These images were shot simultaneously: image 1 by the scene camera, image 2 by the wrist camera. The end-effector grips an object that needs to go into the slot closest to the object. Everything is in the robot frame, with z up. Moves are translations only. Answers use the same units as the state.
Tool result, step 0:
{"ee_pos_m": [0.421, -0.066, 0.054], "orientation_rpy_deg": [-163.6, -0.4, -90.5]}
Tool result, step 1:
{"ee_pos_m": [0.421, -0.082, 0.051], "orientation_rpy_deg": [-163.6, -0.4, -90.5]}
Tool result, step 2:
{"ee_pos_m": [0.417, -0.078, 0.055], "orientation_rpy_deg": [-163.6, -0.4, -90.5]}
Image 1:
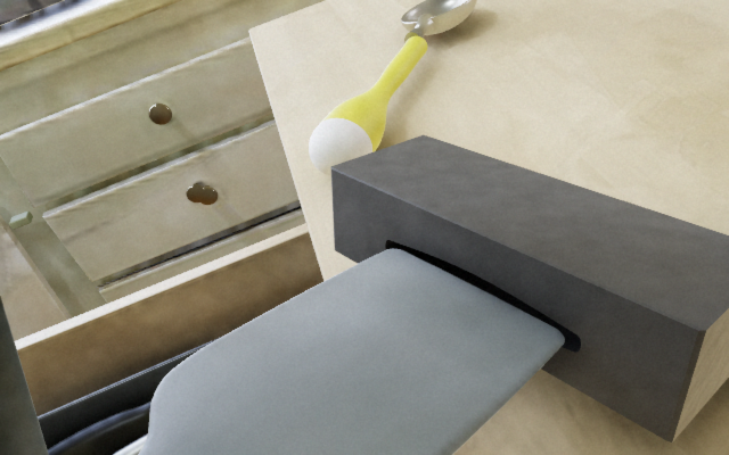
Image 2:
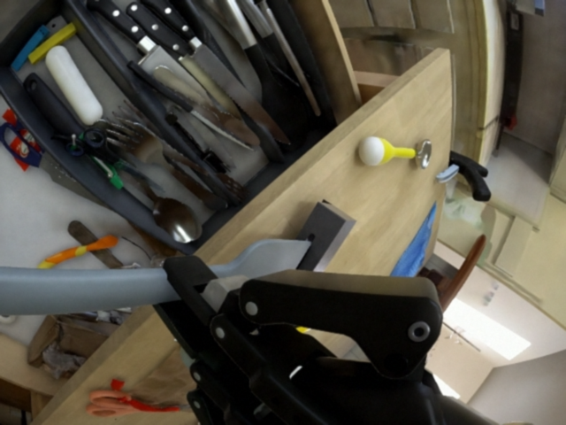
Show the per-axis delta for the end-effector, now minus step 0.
[-0.004, -0.012, 0.001]
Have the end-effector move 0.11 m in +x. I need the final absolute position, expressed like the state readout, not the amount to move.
[0.527, -0.078, 0.055]
